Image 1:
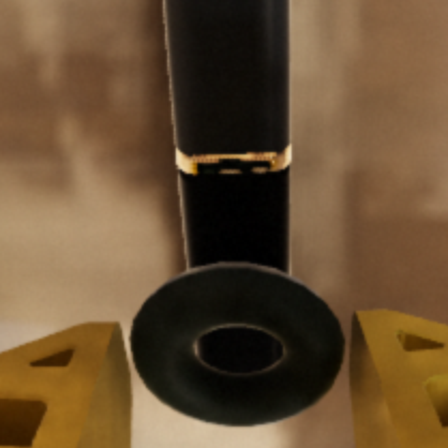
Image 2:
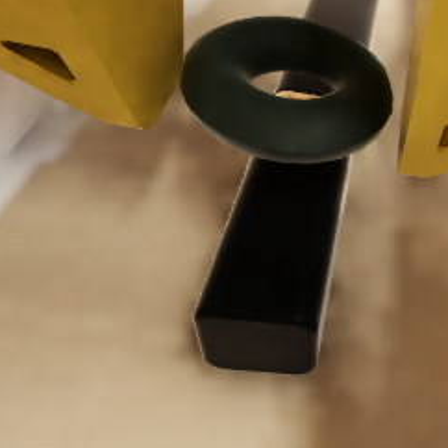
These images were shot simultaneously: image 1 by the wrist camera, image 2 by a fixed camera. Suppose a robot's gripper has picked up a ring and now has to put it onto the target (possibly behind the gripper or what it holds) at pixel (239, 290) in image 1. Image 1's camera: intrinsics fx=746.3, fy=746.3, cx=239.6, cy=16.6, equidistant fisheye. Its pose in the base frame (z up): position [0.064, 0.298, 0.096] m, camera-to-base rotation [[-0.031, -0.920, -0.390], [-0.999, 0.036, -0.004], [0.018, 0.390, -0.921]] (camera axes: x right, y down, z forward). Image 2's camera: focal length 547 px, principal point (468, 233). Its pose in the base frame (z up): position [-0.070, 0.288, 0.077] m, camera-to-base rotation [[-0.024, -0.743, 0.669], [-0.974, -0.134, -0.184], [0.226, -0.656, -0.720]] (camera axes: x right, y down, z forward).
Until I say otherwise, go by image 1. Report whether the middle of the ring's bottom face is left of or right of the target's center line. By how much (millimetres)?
0.4 mm left
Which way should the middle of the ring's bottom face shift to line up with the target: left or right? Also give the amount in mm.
0.4 mm right
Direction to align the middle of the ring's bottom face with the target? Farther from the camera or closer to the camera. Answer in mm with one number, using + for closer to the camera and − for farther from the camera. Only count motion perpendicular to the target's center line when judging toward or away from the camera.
-3.3
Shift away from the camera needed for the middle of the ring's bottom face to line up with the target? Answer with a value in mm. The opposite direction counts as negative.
3.3
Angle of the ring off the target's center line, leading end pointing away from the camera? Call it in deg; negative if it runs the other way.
2
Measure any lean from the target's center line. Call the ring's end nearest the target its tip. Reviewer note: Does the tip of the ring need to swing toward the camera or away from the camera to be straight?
The tip needs to swing 2° toward the camera.
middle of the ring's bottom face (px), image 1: (237, 333)
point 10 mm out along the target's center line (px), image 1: (240, 342)
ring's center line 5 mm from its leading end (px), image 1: (238, 361)
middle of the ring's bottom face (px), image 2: (292, 106)
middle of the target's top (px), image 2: (290, 184)
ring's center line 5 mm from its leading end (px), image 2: (292, 73)
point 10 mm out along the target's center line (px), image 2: (290, 129)
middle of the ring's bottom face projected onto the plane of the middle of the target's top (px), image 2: (292, 169)
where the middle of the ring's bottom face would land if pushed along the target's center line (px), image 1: (236, 273)
